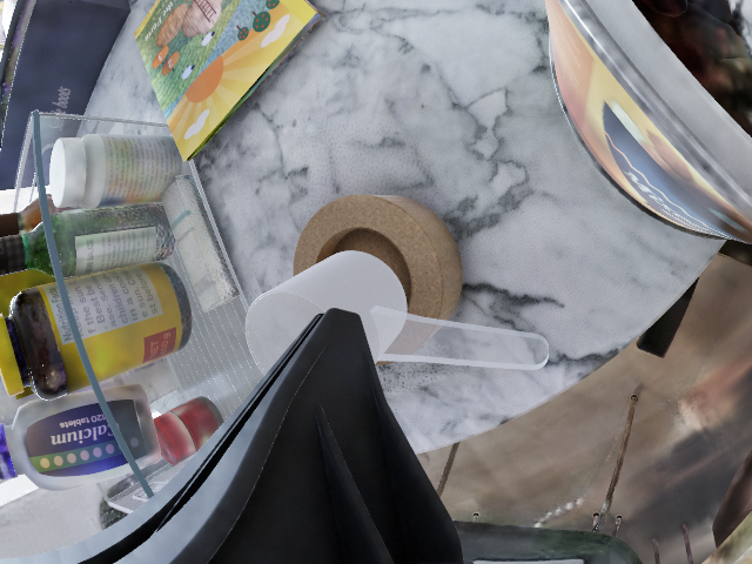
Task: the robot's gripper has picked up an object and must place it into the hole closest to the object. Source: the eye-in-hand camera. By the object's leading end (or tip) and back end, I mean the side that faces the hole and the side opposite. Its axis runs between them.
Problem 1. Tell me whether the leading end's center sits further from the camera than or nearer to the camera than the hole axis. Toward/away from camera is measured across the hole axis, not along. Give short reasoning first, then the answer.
Leading end at (361, 298), hole at (359, 283)
Gap along the axis ≈ 5.4 mm
Pushed straight in, it lands at (367, 295)
Its miss has a component of 2.8 px nearer to the camera
Scale that way ≈ 1.89 px/mm
Offset = 2.8 / 1.89 = 1.5 mm
So: nearer
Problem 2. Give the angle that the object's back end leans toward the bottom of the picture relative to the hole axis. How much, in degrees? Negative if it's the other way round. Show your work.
Leading end at (361, 298)
10 mm back along its center line: (350, 307)
If it were straight, that would be at (348, 303)
The difference has a component of 3.9 px toward the bottom of the picture
At about 2.43 px/mm, that's 3.9 / 2.43 = 1.6 mm
Its back end leans asin(1.6 / 10) = 9° that way, so its leading end points toward the top of the picture
So: 9
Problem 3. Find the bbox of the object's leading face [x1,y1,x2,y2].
[319, 250, 408, 342]
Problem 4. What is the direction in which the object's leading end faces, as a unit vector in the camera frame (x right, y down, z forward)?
[0.43, -0.35, 0.83]
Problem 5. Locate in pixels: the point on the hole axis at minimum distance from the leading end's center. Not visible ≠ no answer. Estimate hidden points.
(352, 285)
